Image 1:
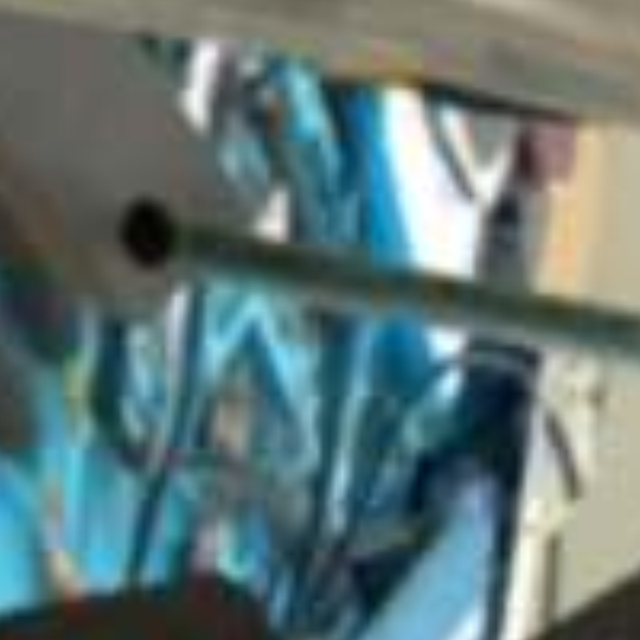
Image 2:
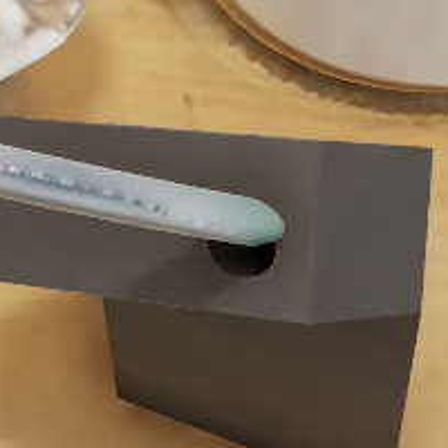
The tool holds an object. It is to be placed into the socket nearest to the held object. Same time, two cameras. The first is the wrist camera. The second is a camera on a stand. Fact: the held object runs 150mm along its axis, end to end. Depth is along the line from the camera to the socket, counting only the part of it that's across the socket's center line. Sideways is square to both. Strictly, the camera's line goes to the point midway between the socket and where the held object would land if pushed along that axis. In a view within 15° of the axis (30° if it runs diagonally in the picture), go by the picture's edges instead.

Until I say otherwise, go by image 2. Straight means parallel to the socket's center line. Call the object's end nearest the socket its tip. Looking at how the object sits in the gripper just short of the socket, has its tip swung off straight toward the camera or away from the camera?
Its tip has swung 4.6° toward the camera.
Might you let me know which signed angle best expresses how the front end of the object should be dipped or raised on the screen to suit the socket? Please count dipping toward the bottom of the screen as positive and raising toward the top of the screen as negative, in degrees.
-7.7°
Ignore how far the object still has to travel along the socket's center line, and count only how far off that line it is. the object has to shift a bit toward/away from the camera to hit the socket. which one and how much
away, 4.1 mm
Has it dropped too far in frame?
No
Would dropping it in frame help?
Yes
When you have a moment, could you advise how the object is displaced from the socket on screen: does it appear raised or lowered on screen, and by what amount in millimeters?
Raised, 1.9 mm
